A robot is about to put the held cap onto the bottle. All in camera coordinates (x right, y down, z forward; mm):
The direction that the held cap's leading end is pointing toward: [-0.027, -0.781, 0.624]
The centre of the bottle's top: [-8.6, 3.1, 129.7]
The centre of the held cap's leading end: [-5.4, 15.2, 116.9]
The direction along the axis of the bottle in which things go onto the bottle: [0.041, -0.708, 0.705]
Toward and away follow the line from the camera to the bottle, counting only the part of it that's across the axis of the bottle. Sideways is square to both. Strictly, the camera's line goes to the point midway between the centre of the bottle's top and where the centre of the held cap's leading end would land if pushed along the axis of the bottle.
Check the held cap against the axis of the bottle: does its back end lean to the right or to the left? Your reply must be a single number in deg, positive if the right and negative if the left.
5

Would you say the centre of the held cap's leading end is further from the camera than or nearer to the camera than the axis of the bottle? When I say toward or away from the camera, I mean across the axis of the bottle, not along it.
nearer

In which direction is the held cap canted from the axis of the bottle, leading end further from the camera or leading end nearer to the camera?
nearer

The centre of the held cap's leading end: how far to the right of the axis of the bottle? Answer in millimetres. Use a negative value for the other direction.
4
